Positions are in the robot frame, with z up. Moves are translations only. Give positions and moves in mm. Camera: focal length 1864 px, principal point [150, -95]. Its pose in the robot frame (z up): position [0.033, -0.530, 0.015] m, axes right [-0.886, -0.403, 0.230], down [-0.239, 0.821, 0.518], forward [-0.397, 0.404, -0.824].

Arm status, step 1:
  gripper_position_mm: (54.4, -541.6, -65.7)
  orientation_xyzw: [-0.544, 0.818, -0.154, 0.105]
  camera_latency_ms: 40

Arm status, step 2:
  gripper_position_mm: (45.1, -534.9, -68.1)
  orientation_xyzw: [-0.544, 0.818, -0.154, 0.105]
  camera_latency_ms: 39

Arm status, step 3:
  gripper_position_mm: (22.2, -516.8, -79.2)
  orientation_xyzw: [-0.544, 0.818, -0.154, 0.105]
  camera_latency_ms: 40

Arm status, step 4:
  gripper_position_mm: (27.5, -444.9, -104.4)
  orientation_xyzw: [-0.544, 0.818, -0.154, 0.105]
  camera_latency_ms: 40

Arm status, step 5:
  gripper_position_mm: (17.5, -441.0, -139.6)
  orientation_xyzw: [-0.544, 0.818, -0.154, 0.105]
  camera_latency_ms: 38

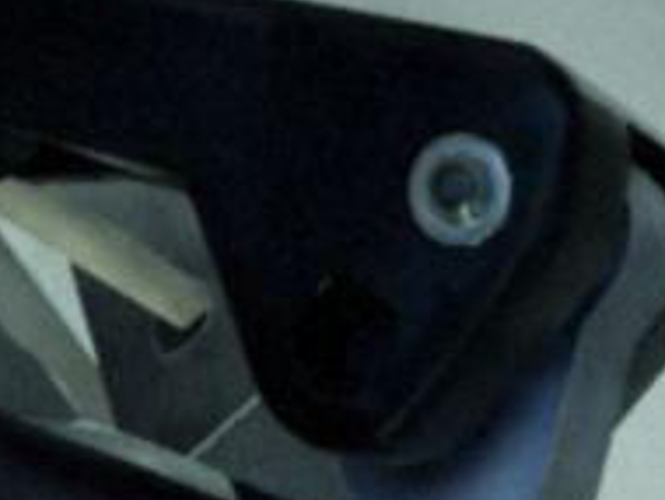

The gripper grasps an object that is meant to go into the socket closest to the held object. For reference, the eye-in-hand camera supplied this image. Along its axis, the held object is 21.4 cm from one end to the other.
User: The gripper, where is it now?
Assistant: (17.5, -441.0, -139.6)
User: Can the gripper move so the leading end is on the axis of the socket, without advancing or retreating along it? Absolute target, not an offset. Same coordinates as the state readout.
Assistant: (18.9, -437.1, -143.0)
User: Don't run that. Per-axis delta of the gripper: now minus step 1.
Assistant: (-36.9, 100.6, -73.9)
